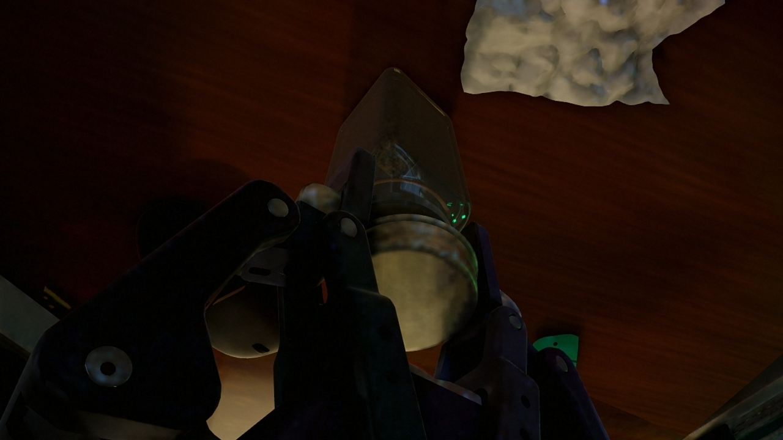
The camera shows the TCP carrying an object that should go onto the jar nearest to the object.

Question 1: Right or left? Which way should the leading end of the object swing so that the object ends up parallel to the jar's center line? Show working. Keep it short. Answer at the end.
Leading end at (404, 274)
10 mm back along its center line: (404, 299)
If it were straight, that would be at (405, 297)
The difference has a component of 1.7 px left
At about 3.47 px/mm, that's 1.7 / 3.47 = 0.5 mm
Its tail end leans asin(0.5 / 10) = 3° that way, so its leading end points right
Answer: Left

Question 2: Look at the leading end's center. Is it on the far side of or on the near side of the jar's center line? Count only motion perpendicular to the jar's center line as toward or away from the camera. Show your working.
Leading end at (404, 274), jar at (391, 260)
Gap along the axis ≈ 4.9 mm
Pushed straight on, it lands at (403, 264)
Its miss has a component of 4.4 px to the far side
Scale that way ≈ 2.47 px/mm
Offset = 4.4 / 2.47 = 1.8 mm
Answer: Far side

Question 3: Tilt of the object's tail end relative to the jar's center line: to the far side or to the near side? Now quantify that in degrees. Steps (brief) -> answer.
If it were straight, the object would be seen about 41° from end-on
It's seen about 46° from end-on
Its tail end leans 46 - 41 = 5° to the far side, so its leading end points to the near side
Answer: Far side, 5°

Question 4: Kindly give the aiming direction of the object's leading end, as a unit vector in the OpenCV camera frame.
[0.02, -0.63, 0.78]
